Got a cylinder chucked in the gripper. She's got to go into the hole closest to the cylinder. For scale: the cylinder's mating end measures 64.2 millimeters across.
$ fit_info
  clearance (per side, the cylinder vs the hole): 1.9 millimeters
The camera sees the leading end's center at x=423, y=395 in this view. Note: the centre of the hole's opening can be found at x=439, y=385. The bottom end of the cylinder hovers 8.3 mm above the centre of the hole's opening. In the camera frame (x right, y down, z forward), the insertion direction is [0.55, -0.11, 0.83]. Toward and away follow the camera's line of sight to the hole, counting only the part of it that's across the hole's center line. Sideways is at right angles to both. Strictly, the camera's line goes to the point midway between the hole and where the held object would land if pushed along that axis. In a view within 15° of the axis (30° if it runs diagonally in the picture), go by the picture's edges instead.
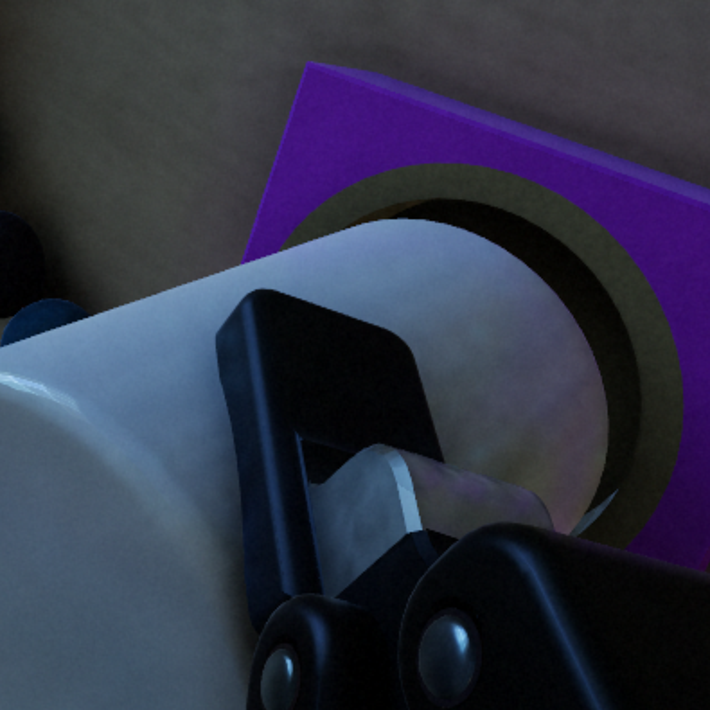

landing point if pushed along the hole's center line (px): x=440, y=386
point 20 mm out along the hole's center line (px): x=397, y=408
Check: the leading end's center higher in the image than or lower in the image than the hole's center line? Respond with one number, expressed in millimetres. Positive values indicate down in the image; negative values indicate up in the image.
0.1
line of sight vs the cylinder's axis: 33°
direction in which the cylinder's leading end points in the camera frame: [0.62, -0.23, 0.75]
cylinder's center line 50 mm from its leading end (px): x=262, y=509
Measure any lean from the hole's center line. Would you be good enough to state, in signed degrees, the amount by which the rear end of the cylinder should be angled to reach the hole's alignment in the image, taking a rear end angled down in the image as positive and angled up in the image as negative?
-3°
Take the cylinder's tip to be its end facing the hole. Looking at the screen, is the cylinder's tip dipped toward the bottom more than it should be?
No
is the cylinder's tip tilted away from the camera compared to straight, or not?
no
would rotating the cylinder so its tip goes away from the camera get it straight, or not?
yes
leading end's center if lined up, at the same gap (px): x=422, y=394
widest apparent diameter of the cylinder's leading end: 373 px
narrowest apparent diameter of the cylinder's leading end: 305 px
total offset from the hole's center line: 0.2 mm
